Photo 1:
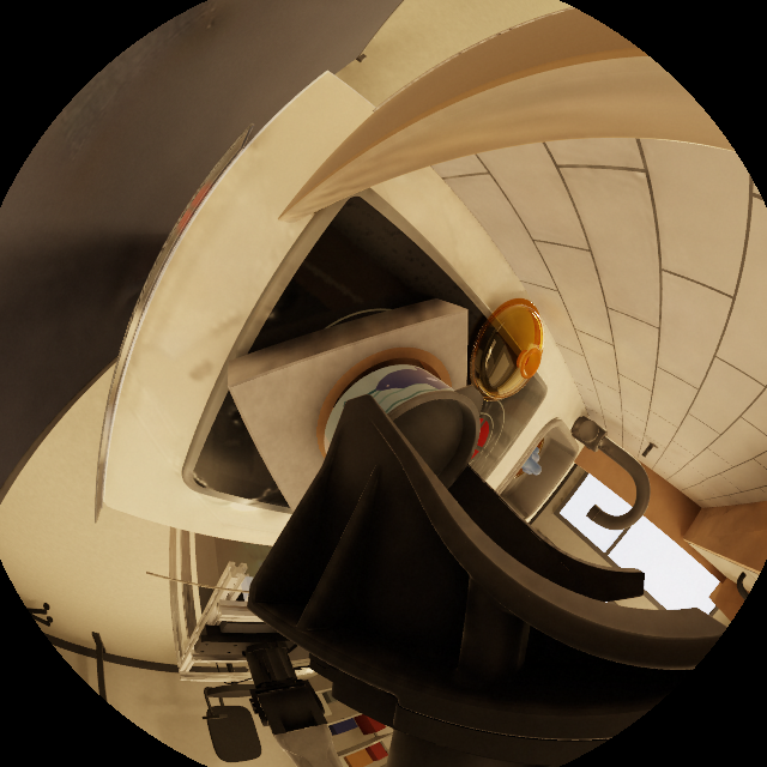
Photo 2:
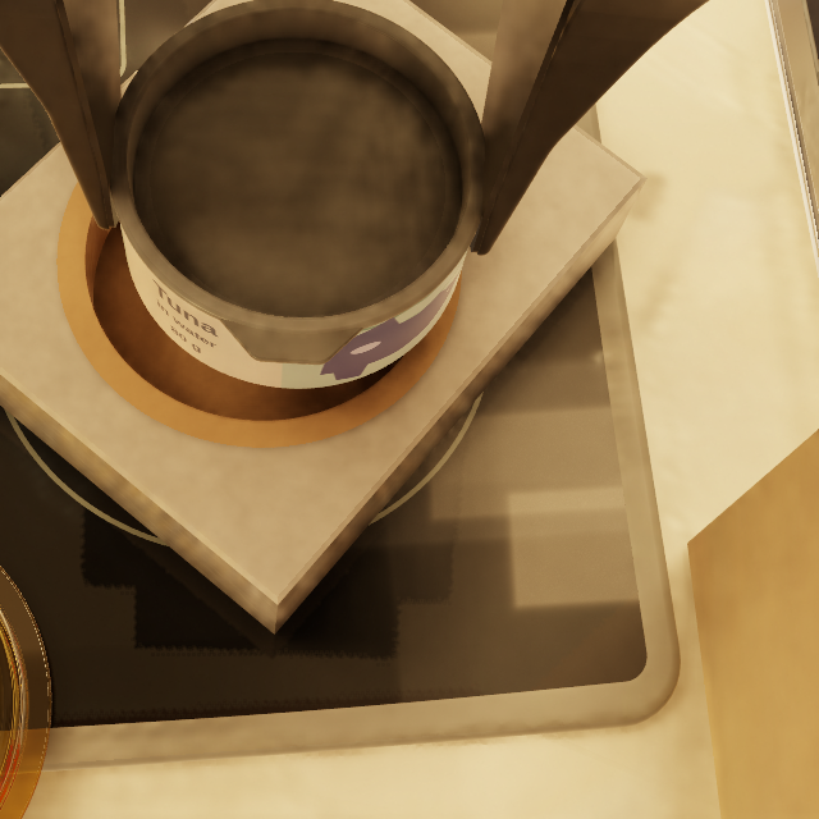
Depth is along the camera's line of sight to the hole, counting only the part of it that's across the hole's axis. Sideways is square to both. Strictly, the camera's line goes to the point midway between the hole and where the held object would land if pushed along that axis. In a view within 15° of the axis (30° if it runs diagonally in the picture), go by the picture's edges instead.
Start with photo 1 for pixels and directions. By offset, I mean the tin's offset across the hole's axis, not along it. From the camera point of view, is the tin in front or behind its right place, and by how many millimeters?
In front, 5.6 mm
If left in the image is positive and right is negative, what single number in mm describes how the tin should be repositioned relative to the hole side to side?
-3.4 mm
